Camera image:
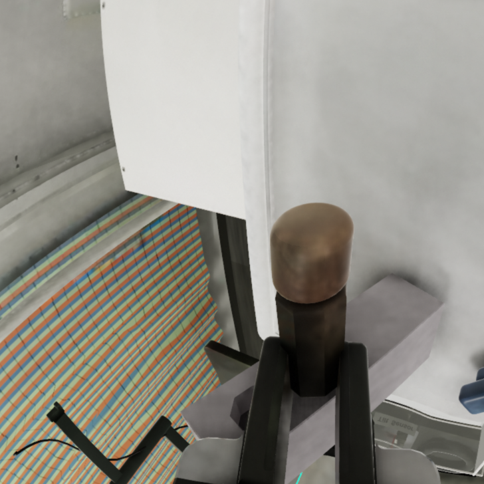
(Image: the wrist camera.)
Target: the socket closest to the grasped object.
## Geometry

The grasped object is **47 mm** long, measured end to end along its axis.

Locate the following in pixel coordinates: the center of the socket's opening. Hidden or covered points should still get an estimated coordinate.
(258, 407)
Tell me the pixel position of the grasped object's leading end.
(315, 378)
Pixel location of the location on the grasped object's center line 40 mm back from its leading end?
(307, 250)
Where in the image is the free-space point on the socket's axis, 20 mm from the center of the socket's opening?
(246, 364)
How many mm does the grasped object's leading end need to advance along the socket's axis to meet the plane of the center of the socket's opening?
12 mm
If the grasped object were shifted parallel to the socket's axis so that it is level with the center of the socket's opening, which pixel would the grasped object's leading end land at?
(316, 401)
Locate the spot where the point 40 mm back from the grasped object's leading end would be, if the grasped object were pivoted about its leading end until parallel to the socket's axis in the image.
(311, 250)
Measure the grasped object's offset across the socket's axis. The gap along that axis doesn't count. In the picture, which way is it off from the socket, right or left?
right
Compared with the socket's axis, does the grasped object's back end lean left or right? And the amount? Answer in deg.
Left, 1 degree
